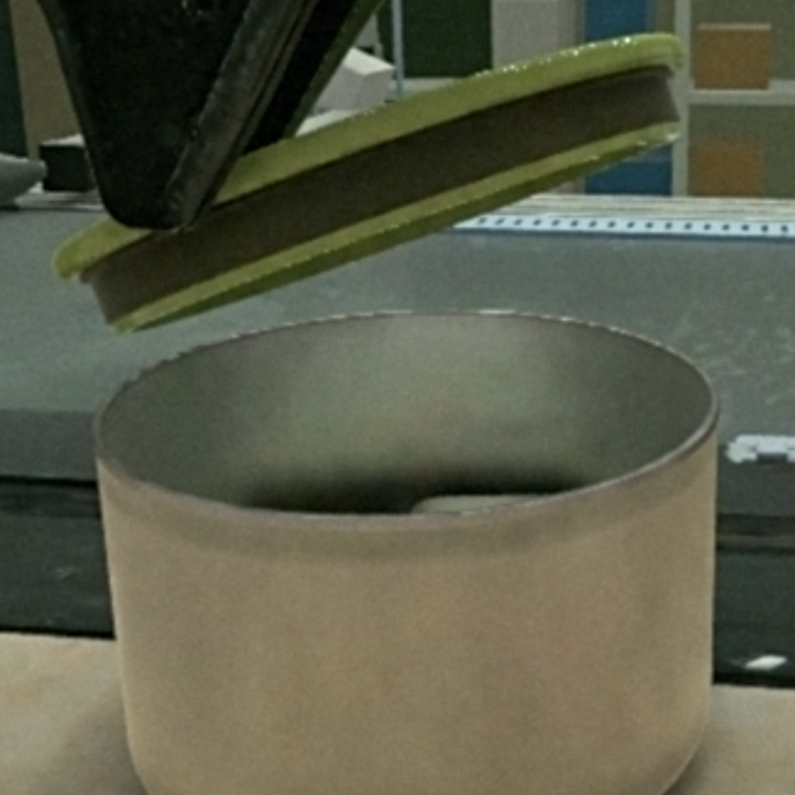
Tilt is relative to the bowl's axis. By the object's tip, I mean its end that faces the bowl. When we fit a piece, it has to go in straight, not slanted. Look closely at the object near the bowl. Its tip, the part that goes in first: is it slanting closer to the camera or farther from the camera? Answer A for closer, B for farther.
A
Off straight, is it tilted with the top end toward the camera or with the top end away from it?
Top away
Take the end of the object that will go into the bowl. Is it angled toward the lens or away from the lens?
Toward the lens
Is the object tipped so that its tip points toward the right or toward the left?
Its tip points toward the right.
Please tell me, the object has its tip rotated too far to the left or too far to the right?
Too far to the right.
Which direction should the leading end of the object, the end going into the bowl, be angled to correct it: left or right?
left
